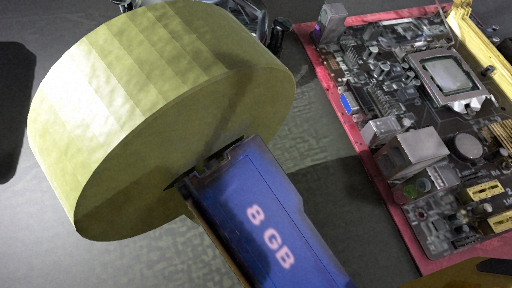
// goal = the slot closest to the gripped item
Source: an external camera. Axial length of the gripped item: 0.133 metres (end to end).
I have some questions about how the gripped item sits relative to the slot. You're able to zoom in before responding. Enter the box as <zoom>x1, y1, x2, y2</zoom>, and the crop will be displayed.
<zoom>120, 48, 360, 288</zoom>
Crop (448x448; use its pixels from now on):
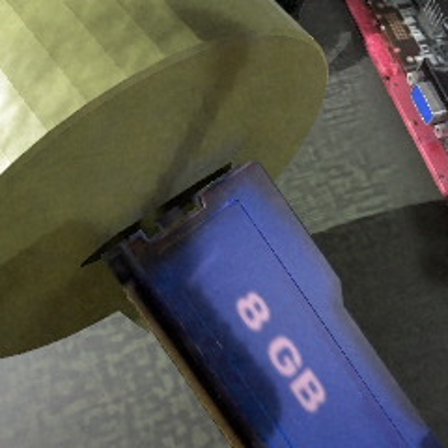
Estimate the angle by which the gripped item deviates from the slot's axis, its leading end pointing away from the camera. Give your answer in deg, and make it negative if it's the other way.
-17
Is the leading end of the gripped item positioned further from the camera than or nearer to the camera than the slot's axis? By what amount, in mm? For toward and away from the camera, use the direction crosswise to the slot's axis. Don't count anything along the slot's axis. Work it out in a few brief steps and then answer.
Leading end at [179, 204], slot at [160, 214]
Gap along the axis ≈ 2.5 mm
Pushed straight in, it lands at [171, 193]
Its miss has a component of 9.5 px nearer to the camera
Scale that way ≈ 1.94 px/mm
Offset = 9.5 / 1.94 = 4.9 mm
Answer: 4.9 mm nearer
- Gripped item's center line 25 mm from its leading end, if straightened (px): [268, 314]
